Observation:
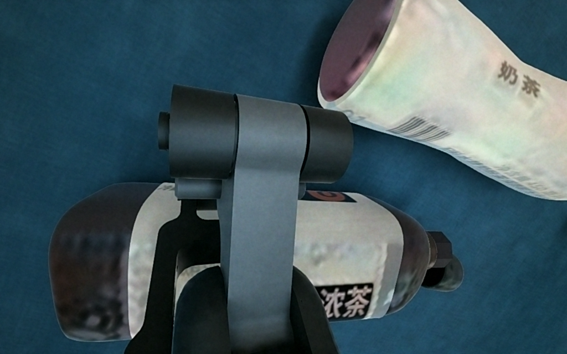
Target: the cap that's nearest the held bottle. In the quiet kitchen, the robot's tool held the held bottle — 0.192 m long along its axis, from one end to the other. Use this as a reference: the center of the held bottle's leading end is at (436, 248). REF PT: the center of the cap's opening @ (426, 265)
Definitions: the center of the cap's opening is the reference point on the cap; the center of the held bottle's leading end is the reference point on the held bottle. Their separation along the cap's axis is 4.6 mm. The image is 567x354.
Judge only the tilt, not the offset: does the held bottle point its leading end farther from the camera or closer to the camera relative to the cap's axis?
Closer
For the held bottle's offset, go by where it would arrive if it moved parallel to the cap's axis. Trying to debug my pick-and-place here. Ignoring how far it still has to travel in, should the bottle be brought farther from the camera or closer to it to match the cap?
Farther
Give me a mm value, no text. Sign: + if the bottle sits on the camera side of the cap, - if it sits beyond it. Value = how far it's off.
8.5
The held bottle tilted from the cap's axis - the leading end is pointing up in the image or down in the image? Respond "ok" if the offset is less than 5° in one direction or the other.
Up
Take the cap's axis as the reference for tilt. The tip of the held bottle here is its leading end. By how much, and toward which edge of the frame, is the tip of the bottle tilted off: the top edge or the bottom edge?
14° toward the top edge
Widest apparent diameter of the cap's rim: 39 px
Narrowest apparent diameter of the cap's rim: 33 px
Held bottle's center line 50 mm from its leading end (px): (367, 248)
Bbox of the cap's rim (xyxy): [410, 247, 444, 285]
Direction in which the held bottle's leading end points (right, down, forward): [0.97, 0.06, 0.24]
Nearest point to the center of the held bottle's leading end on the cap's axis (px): (421, 264)
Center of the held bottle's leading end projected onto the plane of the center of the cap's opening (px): (441, 249)
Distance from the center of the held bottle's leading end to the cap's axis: 15.3 mm
